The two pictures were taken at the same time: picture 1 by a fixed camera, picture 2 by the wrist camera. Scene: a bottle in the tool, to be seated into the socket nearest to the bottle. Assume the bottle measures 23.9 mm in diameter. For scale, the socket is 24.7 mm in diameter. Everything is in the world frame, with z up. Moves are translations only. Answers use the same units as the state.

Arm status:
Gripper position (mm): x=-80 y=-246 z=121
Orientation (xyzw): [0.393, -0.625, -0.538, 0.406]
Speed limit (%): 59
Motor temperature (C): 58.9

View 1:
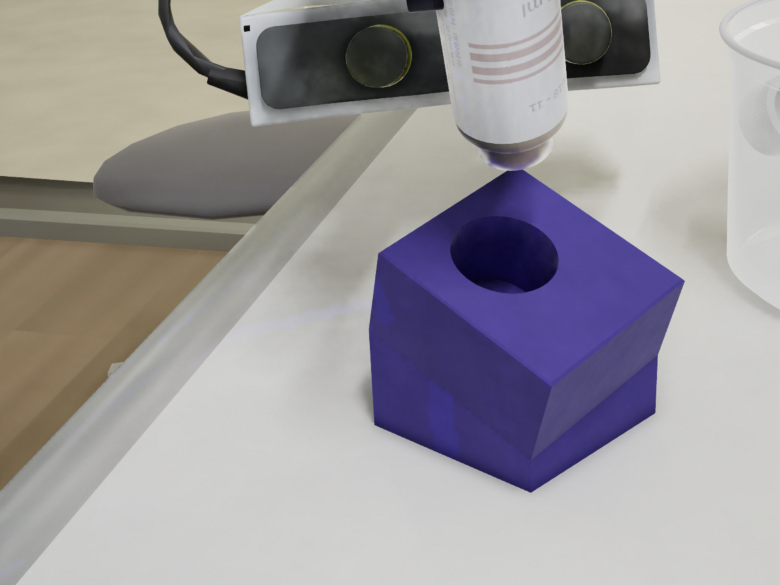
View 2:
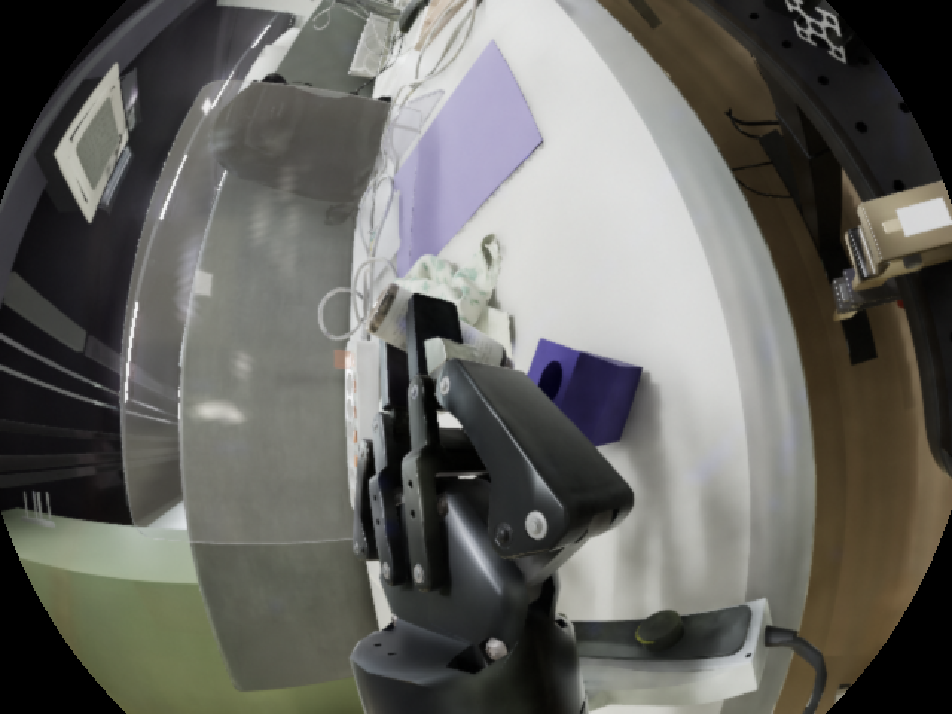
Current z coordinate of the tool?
121
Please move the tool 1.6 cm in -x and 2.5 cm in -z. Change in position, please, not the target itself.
x=-16 y=0 z=-25
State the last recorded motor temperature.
58.9 C
